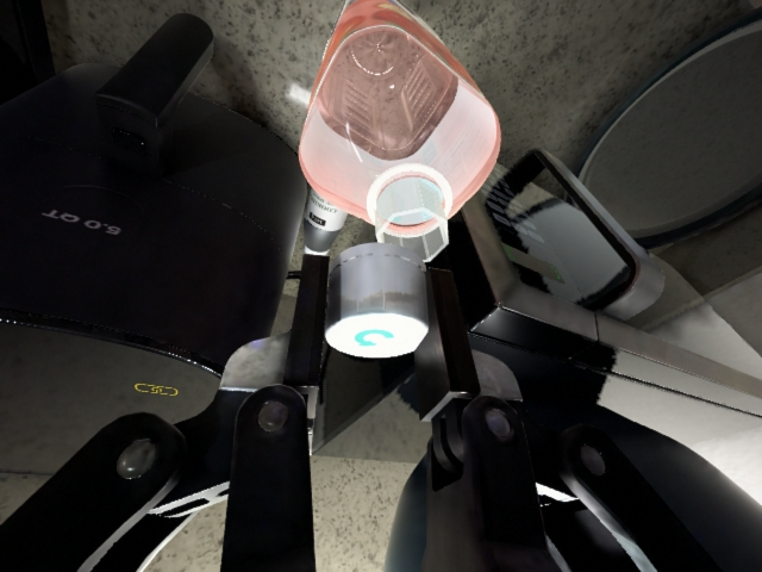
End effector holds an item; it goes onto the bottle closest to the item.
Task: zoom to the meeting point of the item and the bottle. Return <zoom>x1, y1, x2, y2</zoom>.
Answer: <zoom>230, 150, 480, 400</zoom>
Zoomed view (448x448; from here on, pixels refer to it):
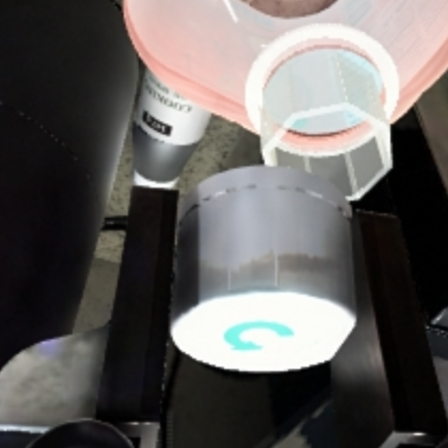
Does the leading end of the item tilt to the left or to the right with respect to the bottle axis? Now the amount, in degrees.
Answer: right, 3°
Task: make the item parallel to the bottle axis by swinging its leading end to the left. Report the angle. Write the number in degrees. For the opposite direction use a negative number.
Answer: 3
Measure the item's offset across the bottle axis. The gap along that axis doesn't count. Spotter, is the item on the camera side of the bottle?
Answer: No
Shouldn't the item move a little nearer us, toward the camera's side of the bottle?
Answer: Yes
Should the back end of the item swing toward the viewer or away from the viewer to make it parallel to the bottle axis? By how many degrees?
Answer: toward, 7°
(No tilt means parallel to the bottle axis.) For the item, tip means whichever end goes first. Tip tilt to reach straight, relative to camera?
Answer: 7° away from the camera.
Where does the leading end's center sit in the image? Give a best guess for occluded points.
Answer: (265, 221)
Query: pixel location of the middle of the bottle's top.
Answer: (327, 159)
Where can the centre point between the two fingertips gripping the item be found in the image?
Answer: (258, 236)
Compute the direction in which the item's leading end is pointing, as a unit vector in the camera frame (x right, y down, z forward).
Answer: [-0.01, -0.83, 0.56]
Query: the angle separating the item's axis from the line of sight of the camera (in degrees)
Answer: 53°
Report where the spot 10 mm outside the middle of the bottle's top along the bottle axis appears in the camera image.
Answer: (334, 195)
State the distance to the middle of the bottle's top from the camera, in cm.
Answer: 10.5 cm
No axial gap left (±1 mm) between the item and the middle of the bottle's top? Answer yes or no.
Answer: no
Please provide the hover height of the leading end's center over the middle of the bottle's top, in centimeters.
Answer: 1.09 cm
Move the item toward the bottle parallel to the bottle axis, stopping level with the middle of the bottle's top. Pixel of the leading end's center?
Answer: (263, 180)
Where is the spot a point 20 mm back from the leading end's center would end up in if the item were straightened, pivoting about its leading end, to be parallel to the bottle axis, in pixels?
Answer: (271, 313)
